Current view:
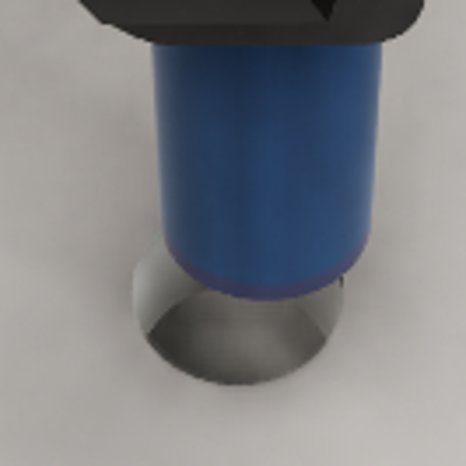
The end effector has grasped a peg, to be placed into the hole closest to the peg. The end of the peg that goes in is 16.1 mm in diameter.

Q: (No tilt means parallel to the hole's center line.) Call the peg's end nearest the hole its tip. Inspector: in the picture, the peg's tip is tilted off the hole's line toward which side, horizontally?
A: Right
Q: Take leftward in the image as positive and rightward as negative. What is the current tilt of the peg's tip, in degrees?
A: -2°
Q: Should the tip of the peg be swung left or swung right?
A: It should be swung left.
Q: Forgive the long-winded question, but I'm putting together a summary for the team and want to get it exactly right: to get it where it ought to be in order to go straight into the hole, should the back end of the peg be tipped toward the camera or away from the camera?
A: Toward
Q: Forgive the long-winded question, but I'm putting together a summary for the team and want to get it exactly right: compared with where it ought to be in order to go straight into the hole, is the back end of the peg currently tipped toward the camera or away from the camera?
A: Away
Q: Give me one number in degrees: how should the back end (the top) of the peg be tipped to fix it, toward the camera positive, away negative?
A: +9°
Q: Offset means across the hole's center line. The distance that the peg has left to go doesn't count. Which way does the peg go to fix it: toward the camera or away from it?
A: Away from the camera, 0.9 mm.
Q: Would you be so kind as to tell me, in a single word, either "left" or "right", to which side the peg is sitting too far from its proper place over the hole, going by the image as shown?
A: right
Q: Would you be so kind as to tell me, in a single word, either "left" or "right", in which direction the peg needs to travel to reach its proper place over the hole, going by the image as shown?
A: left
